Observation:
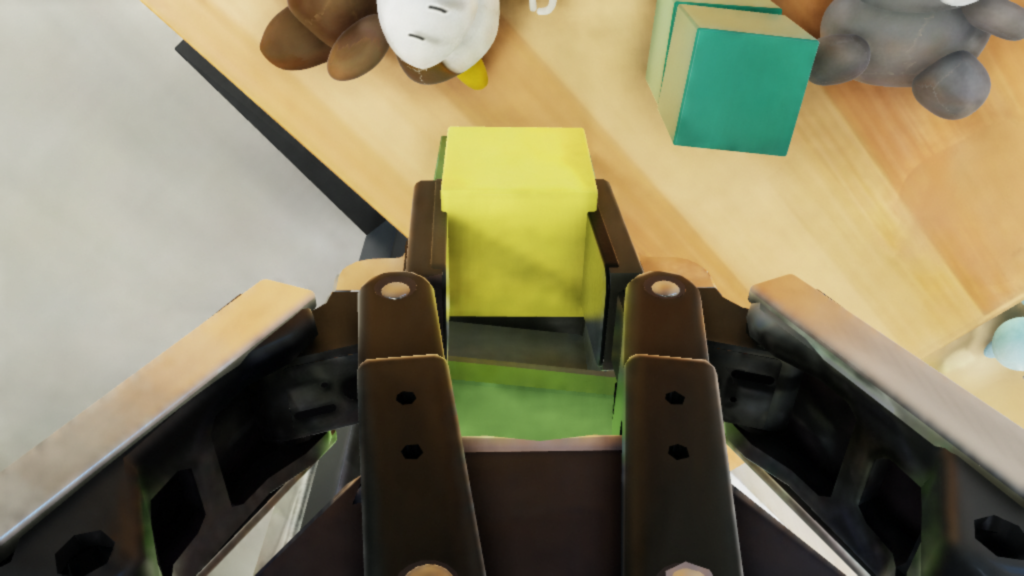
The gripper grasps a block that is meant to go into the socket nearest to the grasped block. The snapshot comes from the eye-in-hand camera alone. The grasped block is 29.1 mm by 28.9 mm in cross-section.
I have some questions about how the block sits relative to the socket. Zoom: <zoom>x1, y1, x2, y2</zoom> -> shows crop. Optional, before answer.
<zoom>330, 90, 710, 470</zoom>
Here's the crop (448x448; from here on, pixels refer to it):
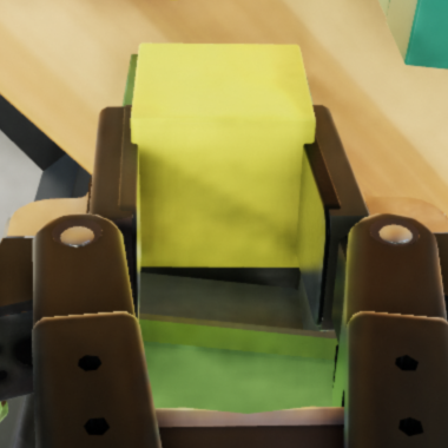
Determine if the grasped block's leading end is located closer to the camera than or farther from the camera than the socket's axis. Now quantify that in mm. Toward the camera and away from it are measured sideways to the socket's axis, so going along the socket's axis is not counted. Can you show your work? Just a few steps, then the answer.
Leading end at (217,221), socket at (229,267)
Gap along the axis ≈ 8.1 mm
Pushed straight in, it lands at (212,257)
Its miss has a component of 7.1 px farther from the camera
Scale that way ≈ 2.9 px/mm
Offset = 7.1 / 2.9 = 2.4 mm
So: 2.4 mm farther
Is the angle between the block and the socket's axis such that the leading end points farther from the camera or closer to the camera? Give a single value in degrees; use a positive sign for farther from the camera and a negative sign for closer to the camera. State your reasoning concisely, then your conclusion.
Leading end at (217,221)
20 mm back along its center line: (220,126)
If it were straight, that would be at (233,124)
The difference has a component of 3.5 px closer to the camera
At about 2.45 px/mm, that's 3.5 / 2.45 = 1.4 mm
Its back end leans asin(1.4 / 20) = 4° that way, so its leading end points farther from the camera
So: 4
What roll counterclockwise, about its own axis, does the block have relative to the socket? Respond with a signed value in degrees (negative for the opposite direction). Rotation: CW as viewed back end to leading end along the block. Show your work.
Across its leading end, its midline runs from (139,221) to (295,221)
Matched to the socket, that would run from (139,220) to (296,222)
So it's rolled about 1° counterclockwise
So: 1
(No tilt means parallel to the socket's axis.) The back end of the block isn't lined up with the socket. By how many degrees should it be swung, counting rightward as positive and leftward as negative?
+6°
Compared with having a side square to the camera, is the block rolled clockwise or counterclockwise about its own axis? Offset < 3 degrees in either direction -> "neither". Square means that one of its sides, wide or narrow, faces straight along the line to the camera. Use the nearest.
neither
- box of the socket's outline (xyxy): [133, 211, 329, 332]
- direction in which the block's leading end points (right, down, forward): [-0.02, 0.81, 0.58]
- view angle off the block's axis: 55 degrees
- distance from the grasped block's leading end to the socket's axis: 4.4 mm
